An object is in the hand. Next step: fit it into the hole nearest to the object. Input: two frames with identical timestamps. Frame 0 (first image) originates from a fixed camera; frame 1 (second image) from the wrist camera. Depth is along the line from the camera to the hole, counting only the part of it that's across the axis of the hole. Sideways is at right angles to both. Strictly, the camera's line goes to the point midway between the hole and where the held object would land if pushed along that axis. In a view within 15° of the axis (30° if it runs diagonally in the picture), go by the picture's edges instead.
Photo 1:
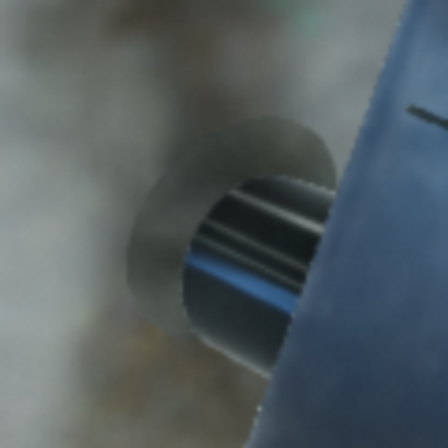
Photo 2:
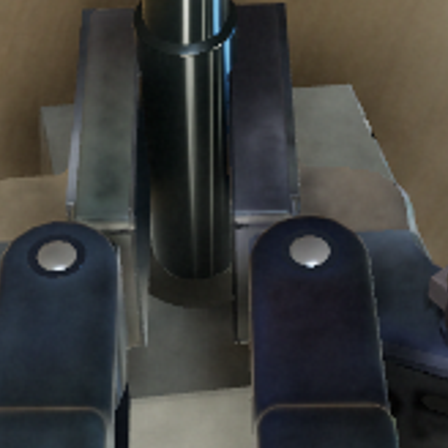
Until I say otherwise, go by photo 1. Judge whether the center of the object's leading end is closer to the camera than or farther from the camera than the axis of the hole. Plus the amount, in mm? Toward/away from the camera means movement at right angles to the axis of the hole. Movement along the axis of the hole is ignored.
Closer, 0.1 mm
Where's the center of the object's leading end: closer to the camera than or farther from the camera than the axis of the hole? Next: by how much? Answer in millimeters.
Closer, 0.1 mm
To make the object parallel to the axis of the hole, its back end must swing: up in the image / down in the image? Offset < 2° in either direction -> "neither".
Down
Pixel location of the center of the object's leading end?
[251, 265]
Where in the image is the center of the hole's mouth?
[233, 235]
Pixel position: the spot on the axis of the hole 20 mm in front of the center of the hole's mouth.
[400, 398]
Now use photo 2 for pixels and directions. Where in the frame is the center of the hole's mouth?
[192, 265]
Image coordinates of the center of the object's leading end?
[196, 244]
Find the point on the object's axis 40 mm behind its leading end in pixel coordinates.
[186, 42]
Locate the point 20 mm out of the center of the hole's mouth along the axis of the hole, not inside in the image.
[199, 149]
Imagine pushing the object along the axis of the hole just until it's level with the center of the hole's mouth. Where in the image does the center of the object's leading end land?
[195, 263]
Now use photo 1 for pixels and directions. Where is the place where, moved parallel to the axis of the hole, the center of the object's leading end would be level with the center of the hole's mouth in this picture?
[227, 241]
